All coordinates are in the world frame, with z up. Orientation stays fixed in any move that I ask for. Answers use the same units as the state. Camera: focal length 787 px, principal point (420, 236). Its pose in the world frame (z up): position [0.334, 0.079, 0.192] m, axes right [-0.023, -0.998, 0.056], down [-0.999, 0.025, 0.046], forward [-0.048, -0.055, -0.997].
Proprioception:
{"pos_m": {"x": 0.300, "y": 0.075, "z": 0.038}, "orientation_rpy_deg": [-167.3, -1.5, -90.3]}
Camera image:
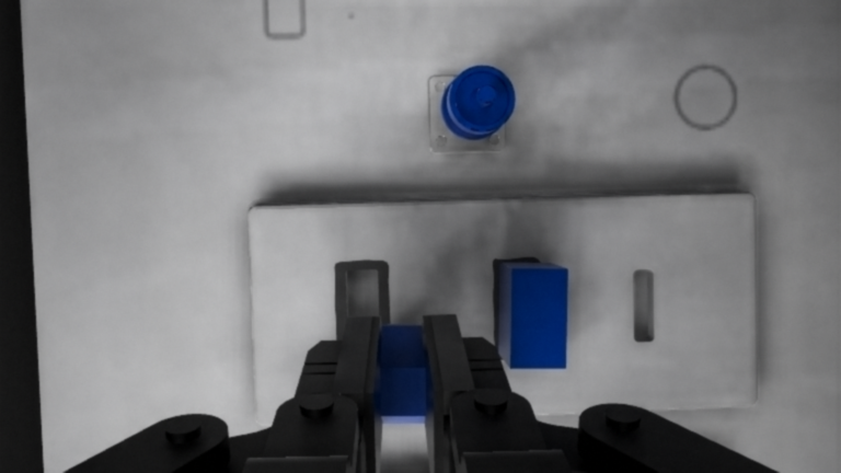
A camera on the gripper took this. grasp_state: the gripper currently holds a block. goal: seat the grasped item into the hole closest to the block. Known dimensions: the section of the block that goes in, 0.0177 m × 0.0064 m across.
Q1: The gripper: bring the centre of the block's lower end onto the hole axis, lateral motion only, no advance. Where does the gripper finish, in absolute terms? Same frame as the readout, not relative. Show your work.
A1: Now at {"x": 0.300, "y": 0.075, "z": 0.038}
Move by {"x": 0.011, "y": 0.008, "z": 0.000}
x: 0.300 + 0.011 = 0.311
y: 0.075 + 0.008 = 0.083
z: 0.038 + 0.000 = 0.038
So: {"x": 0.311, "y": 0.083, "z": 0.038}
